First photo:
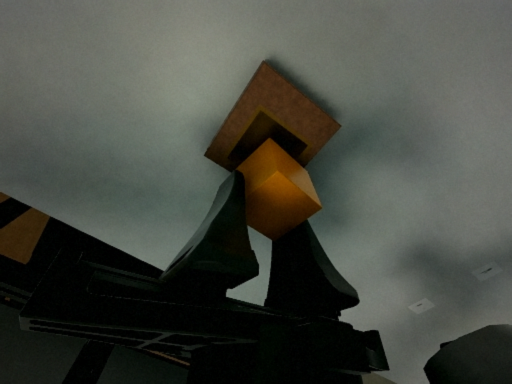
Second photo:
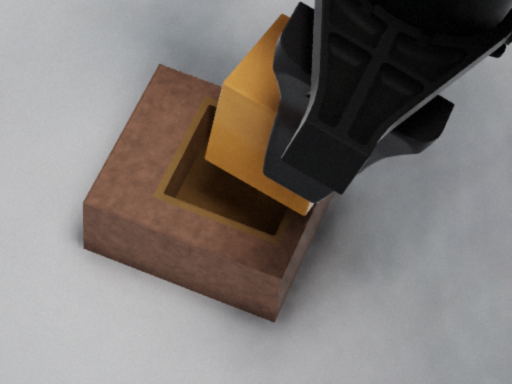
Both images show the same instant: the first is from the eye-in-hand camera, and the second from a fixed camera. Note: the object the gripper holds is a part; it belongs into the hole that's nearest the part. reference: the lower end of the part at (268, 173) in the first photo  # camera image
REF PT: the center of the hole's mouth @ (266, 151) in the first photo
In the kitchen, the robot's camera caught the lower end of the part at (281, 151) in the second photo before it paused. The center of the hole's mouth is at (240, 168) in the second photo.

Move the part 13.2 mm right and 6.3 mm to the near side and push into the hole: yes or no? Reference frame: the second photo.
No. That move goes the wrong way. Tilt the part's tail end 6 deg left and 6 deg to the near side, pivoting on its leading end. Twist it 9 deg counterclockwise, as seen from its tail end. Shift the part 13.2 mm left and 6.3 mm to the near side. Then guide it straight in.
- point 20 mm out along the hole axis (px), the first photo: (268, 163)
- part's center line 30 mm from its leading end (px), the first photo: (273, 200)
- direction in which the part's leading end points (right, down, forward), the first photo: [-0.06, -0.62, 0.78]
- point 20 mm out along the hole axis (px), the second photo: (244, 135)
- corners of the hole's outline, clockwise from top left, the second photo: (209, 104), (317, 144), (274, 236), (162, 193)
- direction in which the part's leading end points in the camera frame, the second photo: [-0.18, 0.61, 0.77]
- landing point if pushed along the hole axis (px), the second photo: (280, 158)
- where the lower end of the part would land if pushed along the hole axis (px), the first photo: (268, 170)
